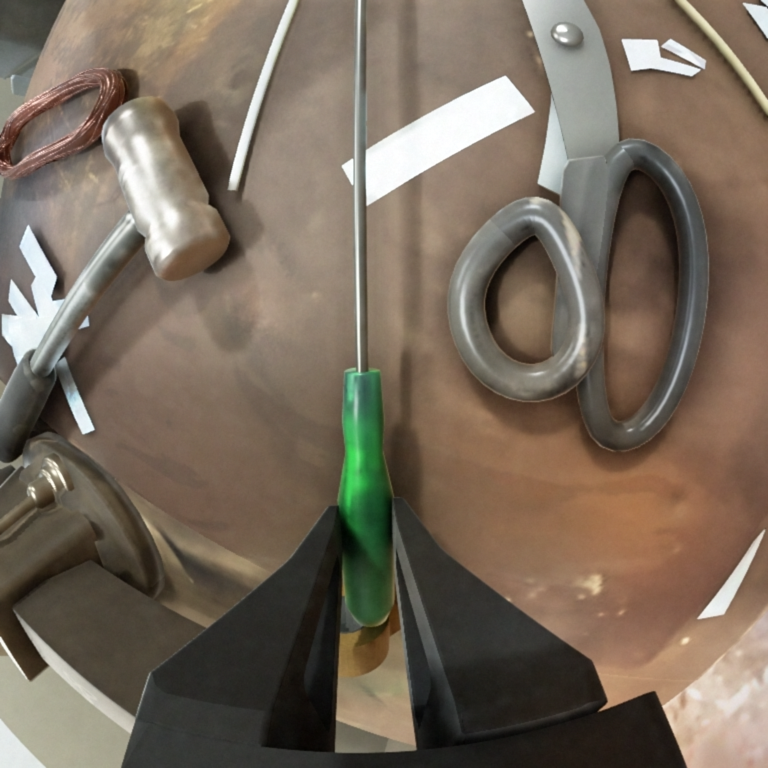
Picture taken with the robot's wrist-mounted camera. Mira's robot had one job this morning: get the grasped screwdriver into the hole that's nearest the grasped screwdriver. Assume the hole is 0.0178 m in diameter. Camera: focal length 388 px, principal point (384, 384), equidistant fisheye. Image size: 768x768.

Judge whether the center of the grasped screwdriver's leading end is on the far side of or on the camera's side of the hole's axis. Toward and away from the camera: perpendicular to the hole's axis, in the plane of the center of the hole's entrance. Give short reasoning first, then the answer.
Leading end at (370, 615), hole at (344, 614)
Gap along the axis ≈ 1.3 mm
Pushed straight in, it lands at (370, 618)
Its miss has a component of 4.8 px towards the camera
Scale that way ≈ 1.95 px/mm
Offset = 4.8 / 1.95 = 2.5 mm
=> Camera's side
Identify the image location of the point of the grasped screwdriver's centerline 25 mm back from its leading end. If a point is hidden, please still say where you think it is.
(368, 567)
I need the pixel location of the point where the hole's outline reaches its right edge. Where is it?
(369, 613)
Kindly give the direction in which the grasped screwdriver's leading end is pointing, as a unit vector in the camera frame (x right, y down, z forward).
[0.01, 0.97, 0.26]
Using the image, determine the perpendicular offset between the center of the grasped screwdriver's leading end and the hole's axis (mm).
9.8
